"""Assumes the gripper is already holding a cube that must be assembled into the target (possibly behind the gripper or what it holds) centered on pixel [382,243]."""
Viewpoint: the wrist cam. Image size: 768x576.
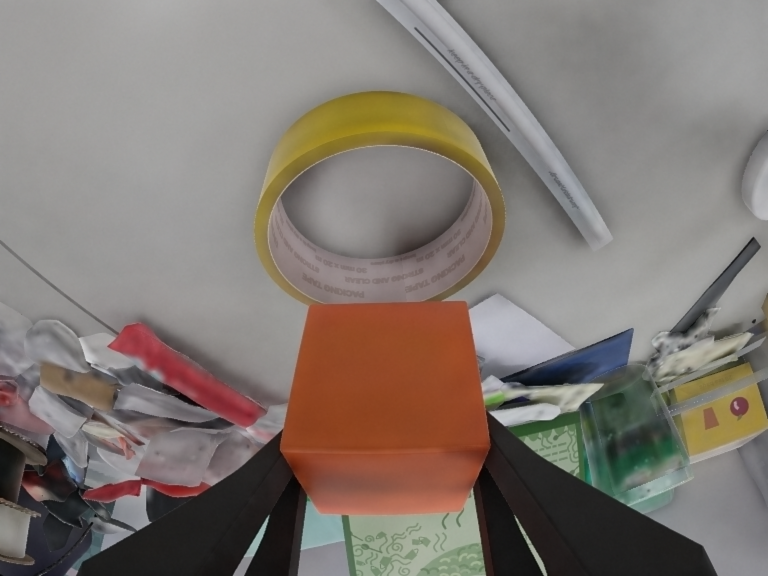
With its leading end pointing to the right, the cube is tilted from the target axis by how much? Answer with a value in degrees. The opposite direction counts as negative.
3

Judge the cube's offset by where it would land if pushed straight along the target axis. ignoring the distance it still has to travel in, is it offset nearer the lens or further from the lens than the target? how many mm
further from the lens, 25 mm

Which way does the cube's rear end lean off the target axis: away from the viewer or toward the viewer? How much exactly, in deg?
Toward, 9°

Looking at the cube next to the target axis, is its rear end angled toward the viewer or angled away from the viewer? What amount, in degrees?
Toward, 9°
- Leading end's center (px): (389, 354)
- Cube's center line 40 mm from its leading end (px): (390, 461)
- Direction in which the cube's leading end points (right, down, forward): [0.00, -0.66, 0.76]
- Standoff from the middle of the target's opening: 29 mm
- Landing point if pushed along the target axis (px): (383, 290)
